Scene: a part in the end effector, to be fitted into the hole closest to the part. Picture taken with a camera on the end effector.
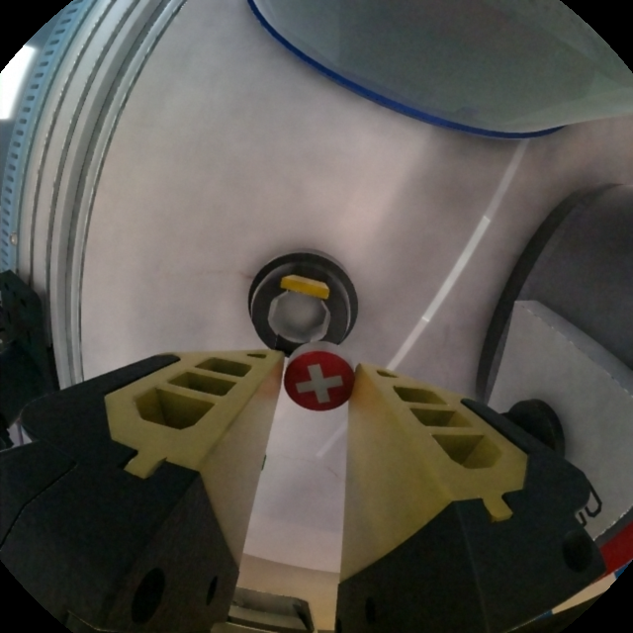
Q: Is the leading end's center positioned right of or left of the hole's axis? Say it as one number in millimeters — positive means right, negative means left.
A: 11.3
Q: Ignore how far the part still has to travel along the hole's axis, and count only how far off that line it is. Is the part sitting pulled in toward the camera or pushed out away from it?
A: Pushed out away from the camera, 0.8 mm.
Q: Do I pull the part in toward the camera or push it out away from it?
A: Pull it in toward the camera, 0.8 mm.
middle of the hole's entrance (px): x=297, y=322
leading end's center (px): x=320, y=370
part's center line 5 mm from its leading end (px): x=319, y=379
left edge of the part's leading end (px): x=287, y=364
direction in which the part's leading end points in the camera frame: [0.05, -0.35, 0.94]
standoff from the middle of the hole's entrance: 31.0 mm
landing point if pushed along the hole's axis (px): x=323, y=329
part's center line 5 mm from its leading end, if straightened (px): x=319, y=379
